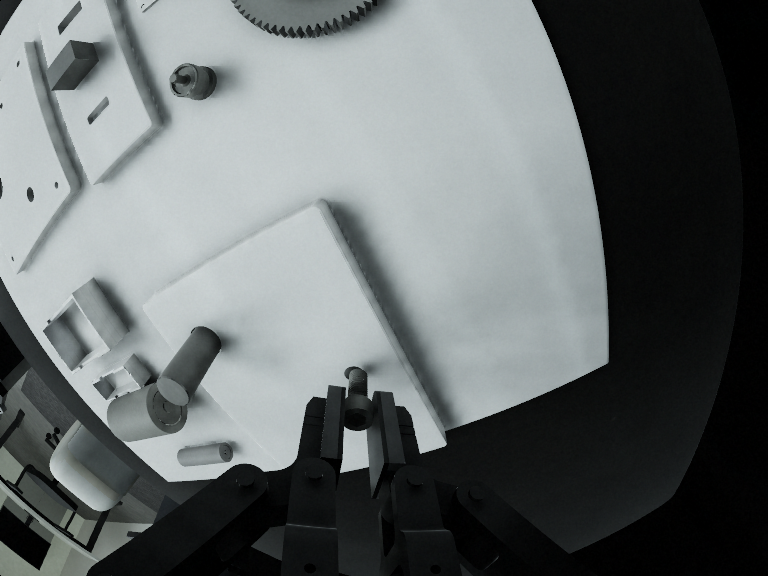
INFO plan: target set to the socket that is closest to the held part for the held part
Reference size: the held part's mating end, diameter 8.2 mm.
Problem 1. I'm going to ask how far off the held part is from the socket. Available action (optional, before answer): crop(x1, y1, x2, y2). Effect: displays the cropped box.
crop(300, 330, 410, 440)
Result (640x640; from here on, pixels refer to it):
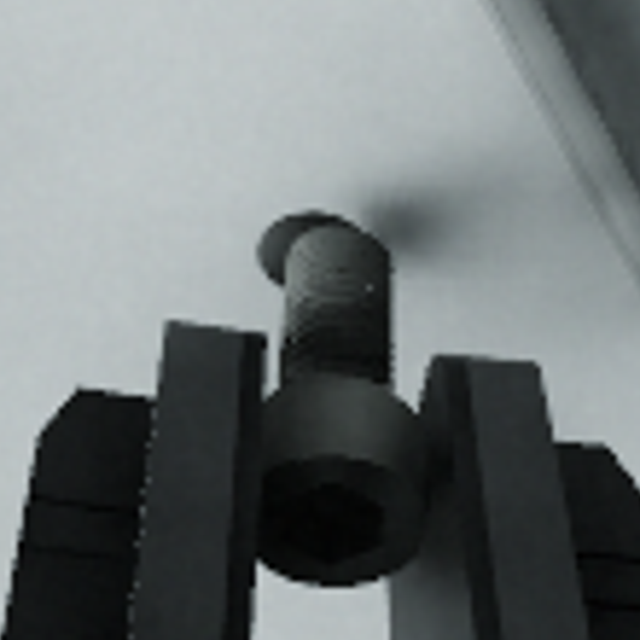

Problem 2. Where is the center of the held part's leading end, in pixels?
(339, 264)

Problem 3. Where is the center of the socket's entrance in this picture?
(315, 256)

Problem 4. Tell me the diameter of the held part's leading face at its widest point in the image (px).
107 px

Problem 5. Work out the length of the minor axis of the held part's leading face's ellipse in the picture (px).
84 px

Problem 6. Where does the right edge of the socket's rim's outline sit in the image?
(372, 261)

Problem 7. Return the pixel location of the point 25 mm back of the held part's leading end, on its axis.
(332, 491)

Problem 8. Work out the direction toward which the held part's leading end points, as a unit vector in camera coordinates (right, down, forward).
[-0.05, -0.38, 0.92]

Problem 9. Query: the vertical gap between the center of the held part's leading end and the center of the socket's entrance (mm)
4.6 mm

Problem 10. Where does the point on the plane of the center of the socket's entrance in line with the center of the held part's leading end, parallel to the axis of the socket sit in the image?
(342, 225)

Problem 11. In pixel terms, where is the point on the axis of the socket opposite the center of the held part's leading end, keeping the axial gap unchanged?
(312, 295)

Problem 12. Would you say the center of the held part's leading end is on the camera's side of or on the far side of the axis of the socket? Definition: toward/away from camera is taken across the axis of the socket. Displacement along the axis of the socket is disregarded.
Camera's side

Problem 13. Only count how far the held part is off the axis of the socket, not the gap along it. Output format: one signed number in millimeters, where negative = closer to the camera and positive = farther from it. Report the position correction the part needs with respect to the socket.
3.5

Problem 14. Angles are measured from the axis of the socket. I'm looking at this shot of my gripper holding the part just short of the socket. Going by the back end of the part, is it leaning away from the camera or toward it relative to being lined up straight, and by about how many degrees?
Toward the camera, 4°

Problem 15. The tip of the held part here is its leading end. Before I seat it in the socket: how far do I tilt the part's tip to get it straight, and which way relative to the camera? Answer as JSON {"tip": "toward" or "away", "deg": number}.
{"tip": "toward", "deg": 4}
